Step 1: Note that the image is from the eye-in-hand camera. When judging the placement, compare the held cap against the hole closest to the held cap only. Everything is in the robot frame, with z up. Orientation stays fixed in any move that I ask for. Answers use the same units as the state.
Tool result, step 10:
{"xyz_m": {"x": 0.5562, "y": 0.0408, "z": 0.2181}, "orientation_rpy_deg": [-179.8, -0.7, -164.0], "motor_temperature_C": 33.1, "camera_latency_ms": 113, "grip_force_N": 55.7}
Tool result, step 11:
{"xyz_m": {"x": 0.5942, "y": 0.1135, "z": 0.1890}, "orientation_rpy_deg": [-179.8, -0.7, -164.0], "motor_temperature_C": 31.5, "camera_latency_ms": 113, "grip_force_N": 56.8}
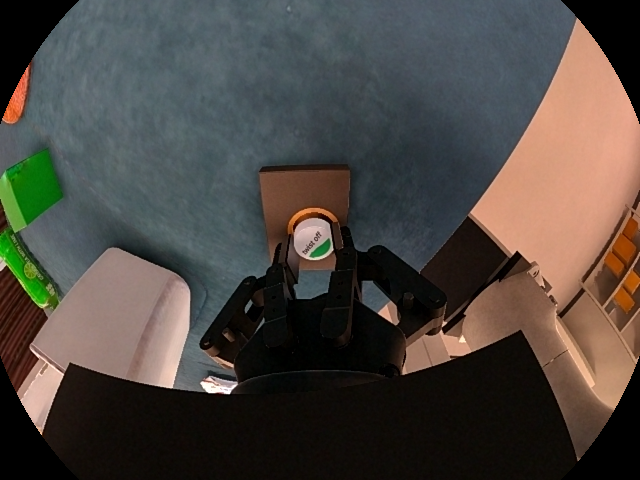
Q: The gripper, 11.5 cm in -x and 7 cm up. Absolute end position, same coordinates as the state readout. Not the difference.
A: {"x": 0.4792, "y": 0.1135, "z": 0.2590}
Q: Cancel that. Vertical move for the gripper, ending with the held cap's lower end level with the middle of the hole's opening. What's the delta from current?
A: {"x": 0.0000, "y": 0.0000, "z": -0.0032}
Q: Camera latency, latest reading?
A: 113 ms
